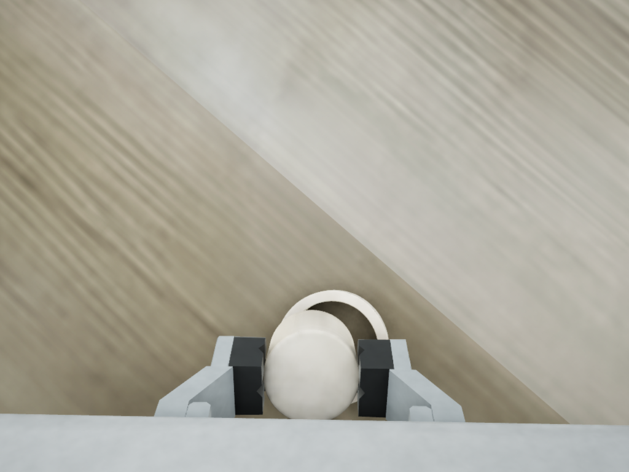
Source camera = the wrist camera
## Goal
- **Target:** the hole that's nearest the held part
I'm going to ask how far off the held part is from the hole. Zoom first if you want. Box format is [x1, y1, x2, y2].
[220, 252, 440, 472]
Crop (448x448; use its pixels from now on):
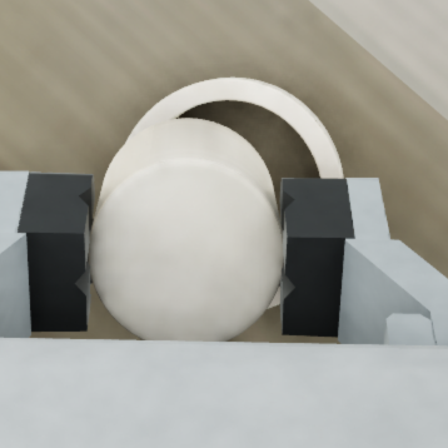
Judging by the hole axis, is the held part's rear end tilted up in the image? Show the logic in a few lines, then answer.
Leading end at (187, 202)
20 mm back along its center line: (186, 237)
If it were straight, that would be at (174, 215)
The difference has a component of 22.1 px down in the image
At about 6.57 px/mm, that's 22.1 / 6.57 = 3.4 mm
Its rear end leans asin(3.4 / 20) = 10° that way, so its leading end points up in the image
Answer: no
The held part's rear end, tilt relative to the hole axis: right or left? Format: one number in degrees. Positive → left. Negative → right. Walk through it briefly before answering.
Leading end at (187, 202)
20 mm back along its center line: (186, 237)
If it were straight, that would be at (174, 215)
The difference has a component of 11.7 px right
At about 6.48 px/mm, that's 11.7 / 6.48 = 1.8 mm
Its rear end leans asin(1.8 / 20) = 5° that way, so its leading end points left
Answer: -5
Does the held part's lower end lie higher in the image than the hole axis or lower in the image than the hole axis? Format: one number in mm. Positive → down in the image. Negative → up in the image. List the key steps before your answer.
Leading end at (187, 202), hole at (227, 196)
Gap along the axis ≈ 7.2 mm
Pushed straight in, it lands at (191, 198)
Its miss has a component of 2.1 px down in the image
Scale that way ≈ 5.84 px/mm
Offset = 2.1 / 5.84 = 0.4 mm
Answer: 0.4
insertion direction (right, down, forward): [0.09, 0.06, 0.99]
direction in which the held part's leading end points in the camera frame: [0.00, -0.11, 0.99]
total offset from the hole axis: 6.2 mm
